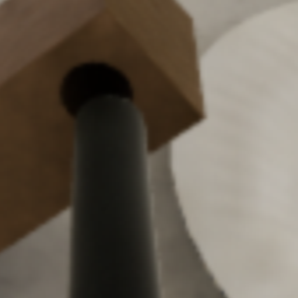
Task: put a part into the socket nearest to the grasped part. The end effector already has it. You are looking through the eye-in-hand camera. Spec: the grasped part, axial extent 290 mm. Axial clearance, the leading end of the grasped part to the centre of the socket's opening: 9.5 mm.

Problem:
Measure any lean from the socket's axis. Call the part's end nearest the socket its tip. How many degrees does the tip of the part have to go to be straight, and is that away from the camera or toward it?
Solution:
7°, toward the camera
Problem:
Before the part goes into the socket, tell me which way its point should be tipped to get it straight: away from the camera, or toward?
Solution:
Toward
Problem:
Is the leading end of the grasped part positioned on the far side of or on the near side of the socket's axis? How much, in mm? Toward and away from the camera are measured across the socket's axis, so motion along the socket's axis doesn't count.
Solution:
1 mm to the near side
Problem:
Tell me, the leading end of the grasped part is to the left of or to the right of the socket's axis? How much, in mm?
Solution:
2 mm right
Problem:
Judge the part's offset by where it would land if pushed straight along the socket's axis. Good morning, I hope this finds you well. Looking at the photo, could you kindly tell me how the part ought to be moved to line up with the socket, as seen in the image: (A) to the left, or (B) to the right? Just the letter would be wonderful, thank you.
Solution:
A
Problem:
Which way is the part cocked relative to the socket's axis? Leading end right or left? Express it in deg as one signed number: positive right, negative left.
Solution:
-1
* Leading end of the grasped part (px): [109, 125]
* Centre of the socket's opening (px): [96, 94]
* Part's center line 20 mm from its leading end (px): [110, 200]
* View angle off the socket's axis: 32°
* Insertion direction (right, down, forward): [0.02, -0.44, 0.90]
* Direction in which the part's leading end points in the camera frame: [0.00, -0.34, 0.94]
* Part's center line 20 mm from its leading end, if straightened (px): [107, 215]
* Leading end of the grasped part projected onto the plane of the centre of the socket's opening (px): [110, 90]
